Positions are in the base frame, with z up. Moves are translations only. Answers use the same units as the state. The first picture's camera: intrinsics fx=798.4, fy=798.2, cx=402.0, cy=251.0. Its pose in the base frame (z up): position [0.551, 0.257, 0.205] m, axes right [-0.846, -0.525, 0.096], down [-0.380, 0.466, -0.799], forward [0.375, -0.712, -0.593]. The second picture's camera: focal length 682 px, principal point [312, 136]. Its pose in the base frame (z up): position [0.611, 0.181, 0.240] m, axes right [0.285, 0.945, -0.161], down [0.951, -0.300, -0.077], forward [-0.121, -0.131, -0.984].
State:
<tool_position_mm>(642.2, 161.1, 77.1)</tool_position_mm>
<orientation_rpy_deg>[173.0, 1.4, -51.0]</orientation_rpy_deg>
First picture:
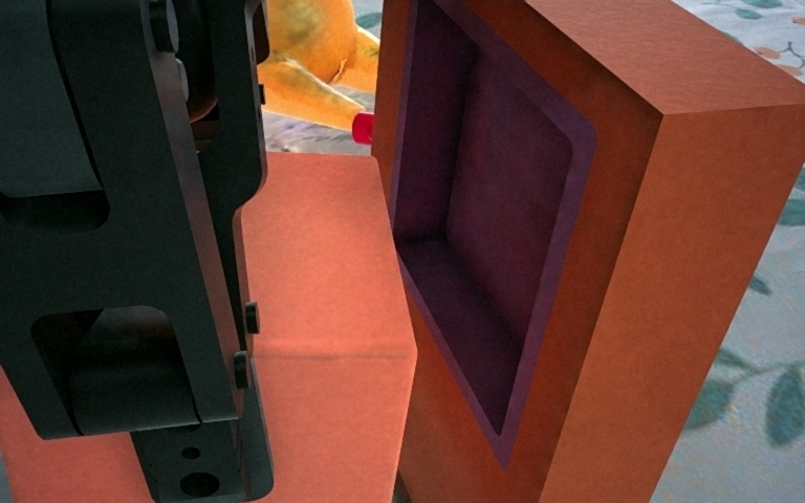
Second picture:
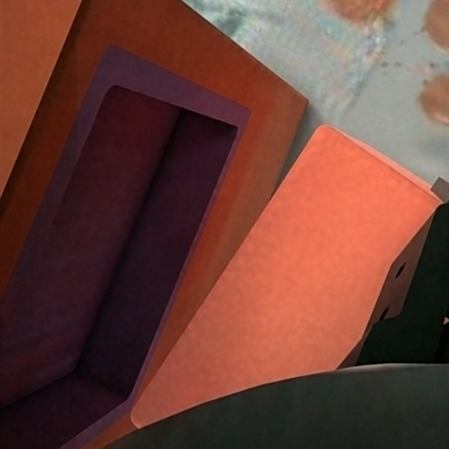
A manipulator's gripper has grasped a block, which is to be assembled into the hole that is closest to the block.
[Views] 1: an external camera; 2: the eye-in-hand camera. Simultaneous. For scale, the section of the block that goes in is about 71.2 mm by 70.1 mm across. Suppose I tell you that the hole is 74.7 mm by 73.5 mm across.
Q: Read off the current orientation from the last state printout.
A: [173.0, 1.4, -51.0]
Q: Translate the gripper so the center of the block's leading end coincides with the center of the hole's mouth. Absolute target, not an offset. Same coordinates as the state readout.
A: (638.6, 139.0, 110.1)
